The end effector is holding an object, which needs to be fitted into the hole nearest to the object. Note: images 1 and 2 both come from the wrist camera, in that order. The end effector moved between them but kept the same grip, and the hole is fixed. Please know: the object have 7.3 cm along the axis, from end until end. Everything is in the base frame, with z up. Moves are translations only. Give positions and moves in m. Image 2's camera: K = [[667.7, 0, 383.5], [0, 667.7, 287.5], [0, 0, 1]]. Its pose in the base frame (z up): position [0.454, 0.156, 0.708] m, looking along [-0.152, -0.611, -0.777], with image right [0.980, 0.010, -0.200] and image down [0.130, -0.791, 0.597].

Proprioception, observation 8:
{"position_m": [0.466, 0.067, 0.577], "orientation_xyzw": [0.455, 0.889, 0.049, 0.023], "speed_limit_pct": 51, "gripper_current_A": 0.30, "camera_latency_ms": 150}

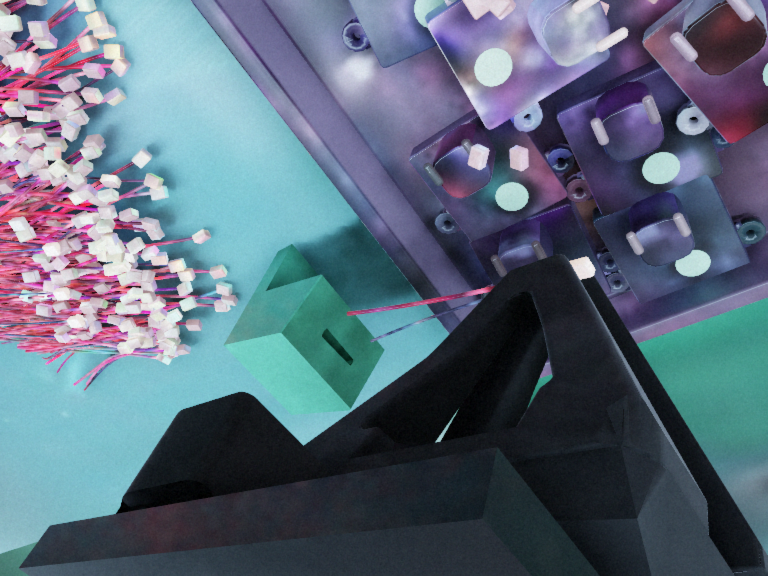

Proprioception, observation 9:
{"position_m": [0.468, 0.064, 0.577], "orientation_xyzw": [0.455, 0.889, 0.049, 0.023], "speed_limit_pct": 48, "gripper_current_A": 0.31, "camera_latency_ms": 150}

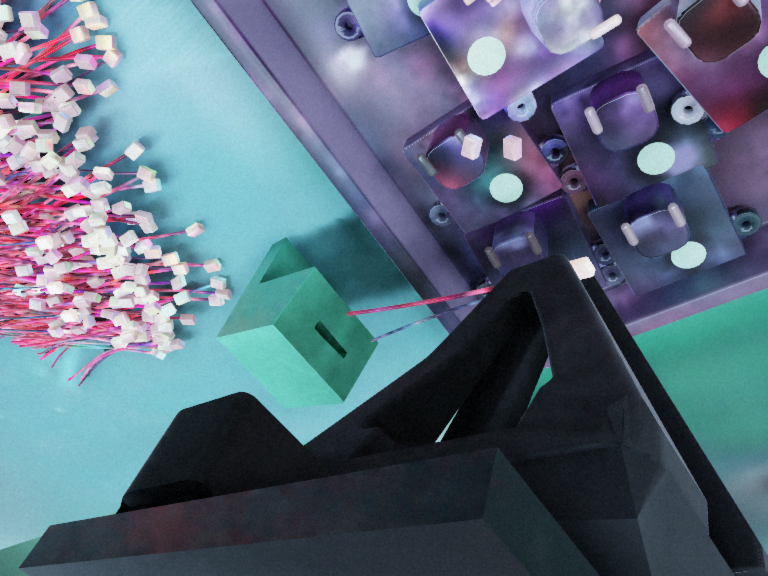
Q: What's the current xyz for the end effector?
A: [0.468, 0.064, 0.577]
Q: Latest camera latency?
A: 150 ms
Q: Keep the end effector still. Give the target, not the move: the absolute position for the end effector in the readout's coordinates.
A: [0.468, 0.064, 0.577]
